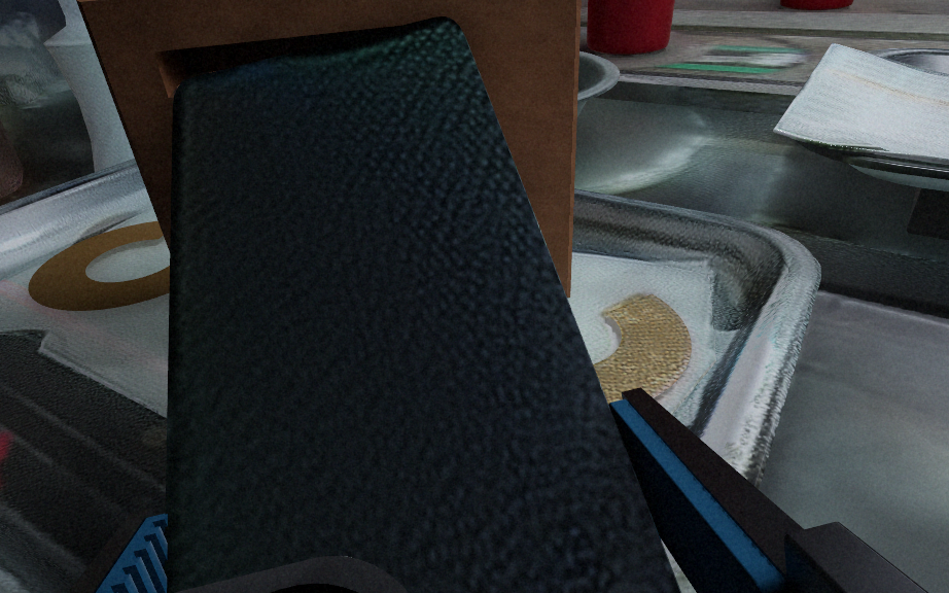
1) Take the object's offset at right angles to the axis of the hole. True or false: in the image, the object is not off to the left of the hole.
True

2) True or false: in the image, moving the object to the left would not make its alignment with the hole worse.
True

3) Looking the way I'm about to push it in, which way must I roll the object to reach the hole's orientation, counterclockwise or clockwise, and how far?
Clockwise, 7°.

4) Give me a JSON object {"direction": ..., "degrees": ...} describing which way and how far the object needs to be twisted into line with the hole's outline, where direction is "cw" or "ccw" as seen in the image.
{"direction": "cw", "degrees": 7}

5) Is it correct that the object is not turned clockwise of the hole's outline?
Yes

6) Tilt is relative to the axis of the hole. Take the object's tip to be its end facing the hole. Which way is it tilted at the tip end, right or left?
left

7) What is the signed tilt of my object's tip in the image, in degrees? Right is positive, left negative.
-3°

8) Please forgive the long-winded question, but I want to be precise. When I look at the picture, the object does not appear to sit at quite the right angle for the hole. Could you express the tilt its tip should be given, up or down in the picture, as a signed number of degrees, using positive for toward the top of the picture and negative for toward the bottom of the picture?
-26°

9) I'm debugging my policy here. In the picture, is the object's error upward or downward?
Upward
